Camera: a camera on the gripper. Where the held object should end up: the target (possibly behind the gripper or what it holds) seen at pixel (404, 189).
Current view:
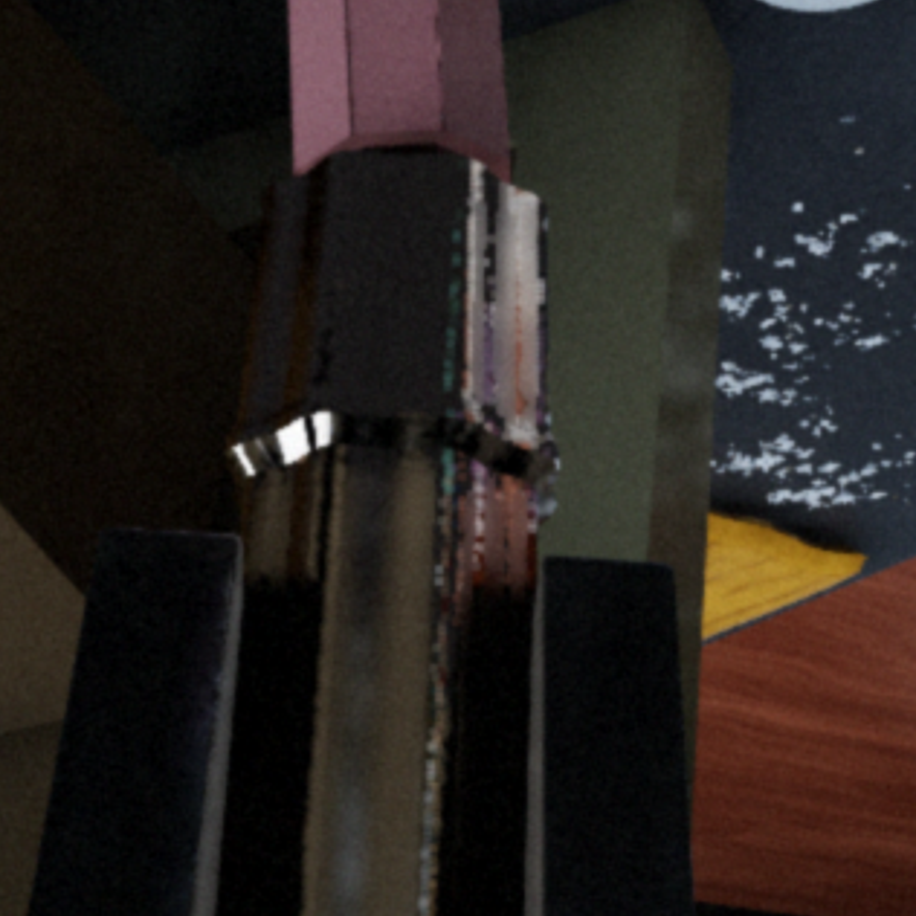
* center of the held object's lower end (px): (405, 228)
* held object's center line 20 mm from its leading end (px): (390, 554)
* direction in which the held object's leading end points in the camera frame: [0.01, -0.93, 0.37]
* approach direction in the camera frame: [-0.07, -0.93, 0.36]
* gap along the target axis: 4.8 mm
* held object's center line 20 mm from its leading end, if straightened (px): (422, 554)
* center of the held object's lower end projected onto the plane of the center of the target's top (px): (401, 155)
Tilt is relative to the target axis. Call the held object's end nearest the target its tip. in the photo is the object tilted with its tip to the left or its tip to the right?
right
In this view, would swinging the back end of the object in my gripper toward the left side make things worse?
Yes
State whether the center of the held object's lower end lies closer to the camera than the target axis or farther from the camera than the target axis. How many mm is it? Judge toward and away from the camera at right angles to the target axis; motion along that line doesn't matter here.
3.8 mm closer
